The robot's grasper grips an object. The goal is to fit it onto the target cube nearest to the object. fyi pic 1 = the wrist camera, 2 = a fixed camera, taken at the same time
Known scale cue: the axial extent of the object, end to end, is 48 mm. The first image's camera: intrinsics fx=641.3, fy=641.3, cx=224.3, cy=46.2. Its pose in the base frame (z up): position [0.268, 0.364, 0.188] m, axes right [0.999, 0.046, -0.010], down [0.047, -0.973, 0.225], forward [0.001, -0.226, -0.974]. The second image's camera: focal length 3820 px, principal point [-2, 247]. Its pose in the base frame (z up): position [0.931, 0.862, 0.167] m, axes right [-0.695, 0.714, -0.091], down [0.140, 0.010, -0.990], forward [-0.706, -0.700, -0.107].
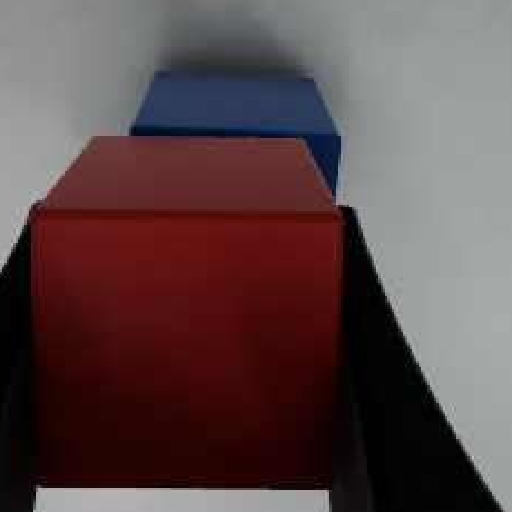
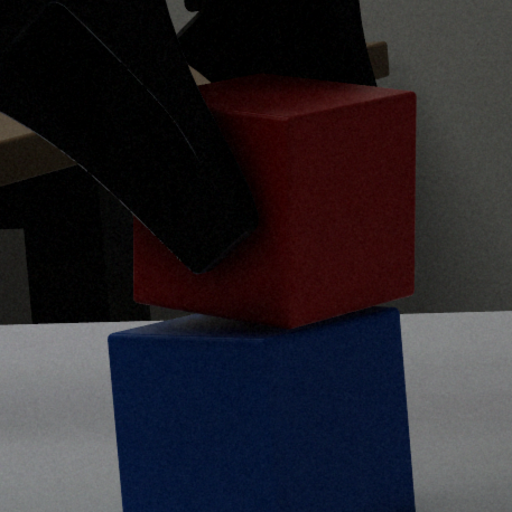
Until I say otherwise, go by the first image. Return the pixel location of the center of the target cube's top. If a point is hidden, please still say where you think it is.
[230, 228]
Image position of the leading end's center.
[197, 233]
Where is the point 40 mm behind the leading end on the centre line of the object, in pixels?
[188, 327]
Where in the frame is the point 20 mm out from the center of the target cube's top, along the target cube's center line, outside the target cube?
[230, 277]
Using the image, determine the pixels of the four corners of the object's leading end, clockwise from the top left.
[91, 134], [304, 137], [298, 329], [93, 327]
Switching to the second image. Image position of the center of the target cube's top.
[253, 319]
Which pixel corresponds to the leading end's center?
[274, 299]
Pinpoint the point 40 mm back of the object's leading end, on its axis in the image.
[274, 129]
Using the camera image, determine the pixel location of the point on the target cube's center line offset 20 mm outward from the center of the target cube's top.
[245, 233]
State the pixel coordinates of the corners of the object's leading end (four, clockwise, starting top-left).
[131, 303], [260, 270], [416, 295], [289, 331]
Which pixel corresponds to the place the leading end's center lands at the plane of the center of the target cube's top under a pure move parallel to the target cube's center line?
[275, 314]
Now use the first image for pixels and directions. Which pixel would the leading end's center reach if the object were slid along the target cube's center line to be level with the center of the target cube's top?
[198, 225]
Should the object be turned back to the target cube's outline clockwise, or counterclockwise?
clockwise
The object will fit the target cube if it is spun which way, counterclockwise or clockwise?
clockwise
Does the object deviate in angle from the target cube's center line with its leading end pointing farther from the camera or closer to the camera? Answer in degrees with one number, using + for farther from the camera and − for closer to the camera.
6.9
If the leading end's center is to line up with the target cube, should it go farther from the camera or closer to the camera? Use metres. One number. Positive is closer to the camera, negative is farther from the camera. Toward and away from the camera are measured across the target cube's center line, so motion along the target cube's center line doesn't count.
-0.0002
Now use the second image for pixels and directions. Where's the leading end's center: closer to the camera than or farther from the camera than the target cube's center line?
farther
